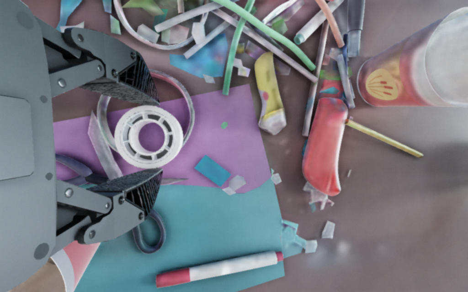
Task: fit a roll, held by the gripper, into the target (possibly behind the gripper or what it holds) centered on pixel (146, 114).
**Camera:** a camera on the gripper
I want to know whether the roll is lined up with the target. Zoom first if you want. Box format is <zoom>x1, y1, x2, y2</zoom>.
<zoom>20, 32, 280, 292</zoom>
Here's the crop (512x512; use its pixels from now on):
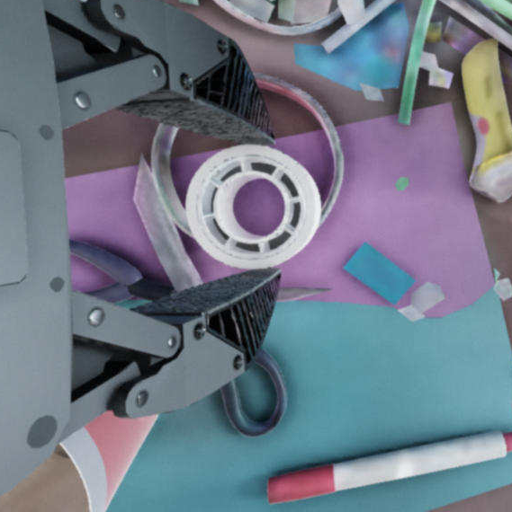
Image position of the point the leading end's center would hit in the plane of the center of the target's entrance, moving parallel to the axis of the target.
[266, 207]
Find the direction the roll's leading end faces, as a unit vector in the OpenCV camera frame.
[-0.13, -0.04, 0.99]
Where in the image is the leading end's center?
[263, 207]
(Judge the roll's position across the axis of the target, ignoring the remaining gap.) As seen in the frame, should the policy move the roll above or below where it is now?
Above
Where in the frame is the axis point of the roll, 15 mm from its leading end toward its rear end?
[255, 207]
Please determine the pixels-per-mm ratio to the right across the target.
2.2
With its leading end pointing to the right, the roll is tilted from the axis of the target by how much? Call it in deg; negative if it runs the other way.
+3
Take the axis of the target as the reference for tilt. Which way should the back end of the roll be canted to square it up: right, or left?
It should be canted right.
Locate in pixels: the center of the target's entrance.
[249, 162]
